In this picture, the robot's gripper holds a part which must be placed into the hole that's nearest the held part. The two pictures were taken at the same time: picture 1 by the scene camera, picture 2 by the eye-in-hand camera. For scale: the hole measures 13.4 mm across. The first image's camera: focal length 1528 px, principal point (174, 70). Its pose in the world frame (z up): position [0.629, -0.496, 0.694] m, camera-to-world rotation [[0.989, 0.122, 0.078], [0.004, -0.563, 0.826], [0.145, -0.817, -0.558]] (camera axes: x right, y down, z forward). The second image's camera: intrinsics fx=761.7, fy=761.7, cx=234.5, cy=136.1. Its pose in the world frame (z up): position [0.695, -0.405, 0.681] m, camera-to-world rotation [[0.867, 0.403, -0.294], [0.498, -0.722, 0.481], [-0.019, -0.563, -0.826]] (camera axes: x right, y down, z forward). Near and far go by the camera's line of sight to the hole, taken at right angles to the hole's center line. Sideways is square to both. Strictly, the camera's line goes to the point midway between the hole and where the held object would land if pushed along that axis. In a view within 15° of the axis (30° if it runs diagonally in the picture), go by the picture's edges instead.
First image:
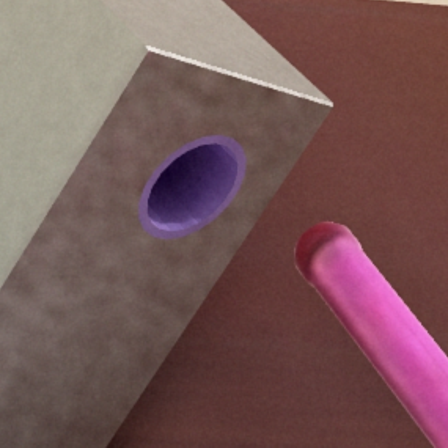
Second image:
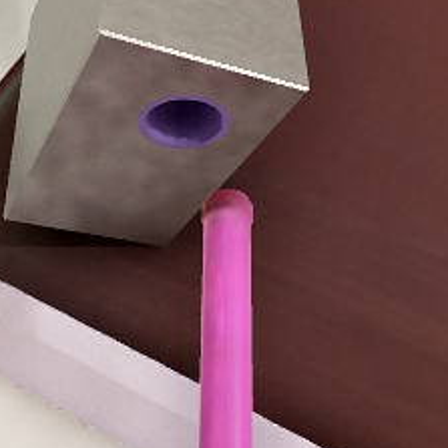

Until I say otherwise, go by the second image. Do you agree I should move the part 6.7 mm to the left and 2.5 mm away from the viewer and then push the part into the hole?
No. Swing the part's rear end 3° to the right and 5° toward the viewer, pivoting on its leading end. Then make that move, and slide it straight in.
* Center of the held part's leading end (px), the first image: (315, 239)
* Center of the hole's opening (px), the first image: (193, 187)
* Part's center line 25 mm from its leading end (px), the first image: (436, 395)
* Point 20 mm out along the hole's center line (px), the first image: (285, 288)
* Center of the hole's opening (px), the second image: (184, 123)
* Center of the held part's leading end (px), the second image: (227, 197)
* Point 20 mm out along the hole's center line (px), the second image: (185, 227)
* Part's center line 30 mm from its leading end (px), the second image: (225, 396)
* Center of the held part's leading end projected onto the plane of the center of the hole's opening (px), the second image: (223, 113)
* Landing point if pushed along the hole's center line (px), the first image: (239, 161)
